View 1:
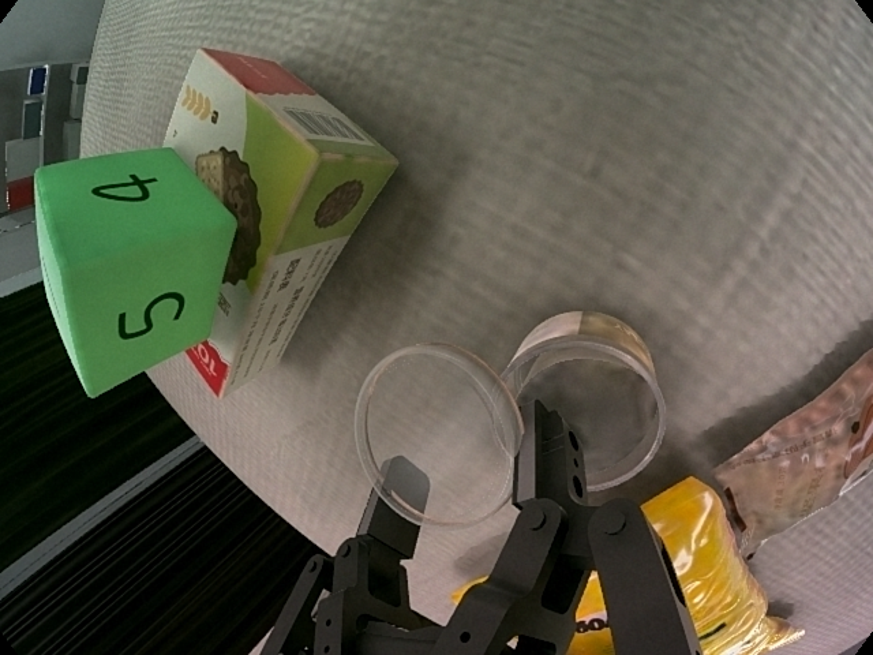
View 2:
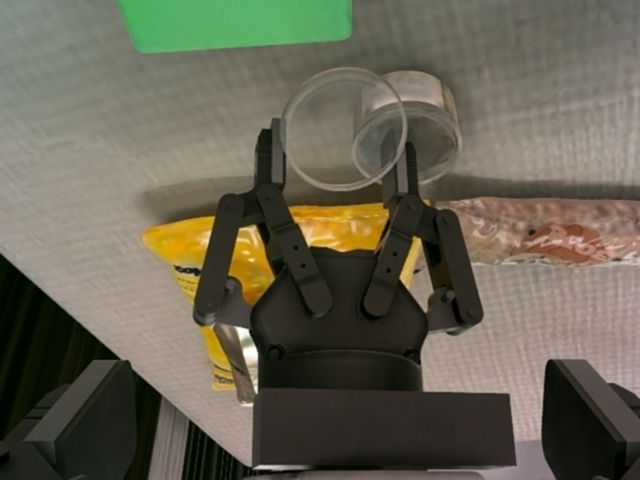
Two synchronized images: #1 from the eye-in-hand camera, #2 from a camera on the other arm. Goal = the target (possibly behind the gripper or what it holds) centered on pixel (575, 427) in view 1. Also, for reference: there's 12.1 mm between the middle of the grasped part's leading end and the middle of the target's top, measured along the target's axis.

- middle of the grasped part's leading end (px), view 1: (435, 438)
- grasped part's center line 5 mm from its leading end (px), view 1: (426, 441)
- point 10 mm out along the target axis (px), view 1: (571, 447)
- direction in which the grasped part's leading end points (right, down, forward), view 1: [0.54, 0.02, 0.84]
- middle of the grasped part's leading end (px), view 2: (343, 129)
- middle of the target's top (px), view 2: (406, 151)
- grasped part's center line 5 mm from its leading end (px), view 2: (344, 133)
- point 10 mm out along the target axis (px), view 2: (407, 164)
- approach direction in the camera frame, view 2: [0.01, -0.79, 0.62]
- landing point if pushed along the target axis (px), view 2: (343, 112)
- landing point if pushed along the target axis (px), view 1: (449, 418)

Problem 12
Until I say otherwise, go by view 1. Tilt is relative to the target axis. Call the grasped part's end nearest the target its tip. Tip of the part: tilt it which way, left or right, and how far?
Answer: 14° to the left

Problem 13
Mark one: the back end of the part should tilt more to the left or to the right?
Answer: right

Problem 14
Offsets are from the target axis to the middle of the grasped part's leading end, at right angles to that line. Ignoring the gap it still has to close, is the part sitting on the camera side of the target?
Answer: No

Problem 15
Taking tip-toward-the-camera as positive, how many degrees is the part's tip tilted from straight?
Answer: -17 degrees

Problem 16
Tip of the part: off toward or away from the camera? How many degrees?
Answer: Away, 17°

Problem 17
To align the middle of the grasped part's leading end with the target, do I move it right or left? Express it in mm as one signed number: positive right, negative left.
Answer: +40

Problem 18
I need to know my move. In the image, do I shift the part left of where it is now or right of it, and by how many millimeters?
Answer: Right of it, 40 mm
